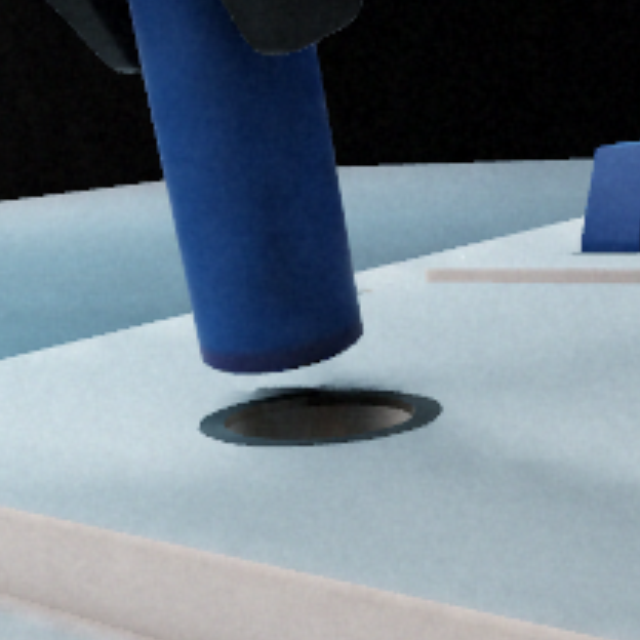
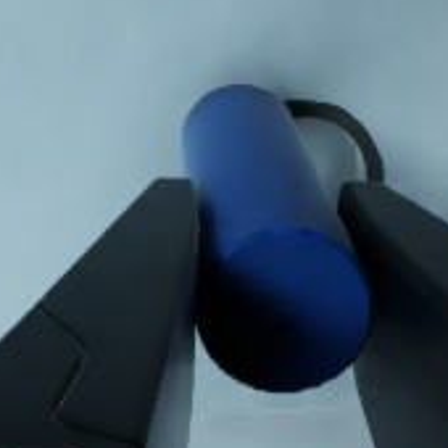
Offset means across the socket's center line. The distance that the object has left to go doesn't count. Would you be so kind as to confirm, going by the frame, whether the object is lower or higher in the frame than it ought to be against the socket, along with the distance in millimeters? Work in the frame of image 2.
Higher, 6.1 mm
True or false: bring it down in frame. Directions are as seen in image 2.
True
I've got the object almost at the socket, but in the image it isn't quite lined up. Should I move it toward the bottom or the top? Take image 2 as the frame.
bottom
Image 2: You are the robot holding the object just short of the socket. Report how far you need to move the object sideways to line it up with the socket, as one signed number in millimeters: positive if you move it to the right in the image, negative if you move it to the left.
+10.0 mm
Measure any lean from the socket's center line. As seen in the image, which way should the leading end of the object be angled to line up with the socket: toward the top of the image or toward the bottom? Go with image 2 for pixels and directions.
bottom
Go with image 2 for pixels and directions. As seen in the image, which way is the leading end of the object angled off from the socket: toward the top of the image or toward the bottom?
top
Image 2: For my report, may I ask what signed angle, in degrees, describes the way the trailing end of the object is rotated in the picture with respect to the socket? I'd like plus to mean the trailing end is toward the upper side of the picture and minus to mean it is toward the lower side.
-9°
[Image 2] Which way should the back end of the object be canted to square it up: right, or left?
It should be canted left.
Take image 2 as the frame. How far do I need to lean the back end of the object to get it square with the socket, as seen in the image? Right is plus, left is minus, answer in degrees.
-2°
